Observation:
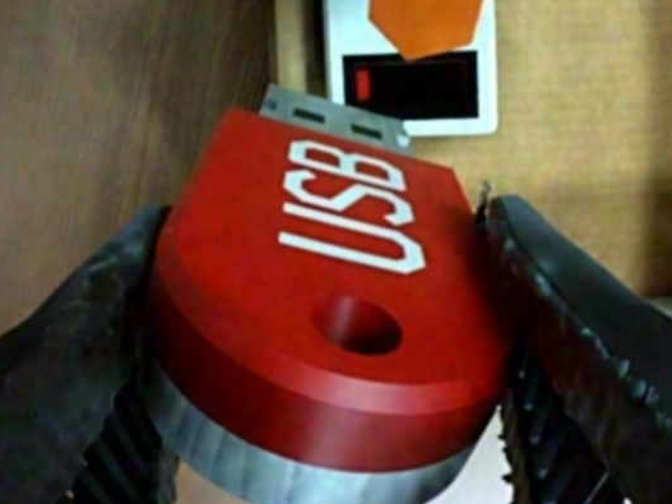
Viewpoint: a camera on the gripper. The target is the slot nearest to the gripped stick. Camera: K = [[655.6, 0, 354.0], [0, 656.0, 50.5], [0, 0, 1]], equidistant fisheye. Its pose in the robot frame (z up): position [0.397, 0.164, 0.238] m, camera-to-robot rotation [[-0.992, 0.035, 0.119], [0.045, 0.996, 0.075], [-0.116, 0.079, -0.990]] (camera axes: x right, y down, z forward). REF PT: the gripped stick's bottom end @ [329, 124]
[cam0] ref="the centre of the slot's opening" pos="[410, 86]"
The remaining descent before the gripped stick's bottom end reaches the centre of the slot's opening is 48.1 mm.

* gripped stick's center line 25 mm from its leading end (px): [329, 162]
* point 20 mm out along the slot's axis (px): [408, 96]
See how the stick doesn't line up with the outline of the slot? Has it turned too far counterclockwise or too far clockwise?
clockwise
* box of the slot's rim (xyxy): [347, 56, 473, 116]
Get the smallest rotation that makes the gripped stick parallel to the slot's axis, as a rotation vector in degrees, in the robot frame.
[8, 8, 0]
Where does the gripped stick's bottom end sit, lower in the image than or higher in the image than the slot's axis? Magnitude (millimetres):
3.2 mm lower
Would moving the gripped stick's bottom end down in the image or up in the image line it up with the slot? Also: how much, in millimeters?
3.2 mm up
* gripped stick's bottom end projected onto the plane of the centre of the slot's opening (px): [353, 96]
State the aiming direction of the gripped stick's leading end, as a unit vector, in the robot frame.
[0.14, -0.14, -0.98]
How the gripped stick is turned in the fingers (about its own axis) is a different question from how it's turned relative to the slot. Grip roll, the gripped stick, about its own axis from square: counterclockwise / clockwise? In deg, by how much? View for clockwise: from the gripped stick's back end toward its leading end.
18° clockwise
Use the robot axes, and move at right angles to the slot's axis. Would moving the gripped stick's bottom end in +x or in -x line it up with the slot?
-x
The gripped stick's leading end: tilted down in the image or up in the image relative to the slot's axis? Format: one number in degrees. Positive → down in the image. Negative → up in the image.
-7
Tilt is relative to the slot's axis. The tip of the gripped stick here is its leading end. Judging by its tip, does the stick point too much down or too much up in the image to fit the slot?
up
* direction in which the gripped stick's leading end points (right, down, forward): [-0.03, -0.21, 0.98]
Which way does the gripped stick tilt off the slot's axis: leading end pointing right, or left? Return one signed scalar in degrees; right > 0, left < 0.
-8
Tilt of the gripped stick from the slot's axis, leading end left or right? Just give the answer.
left
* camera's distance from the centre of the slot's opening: 20.7 cm
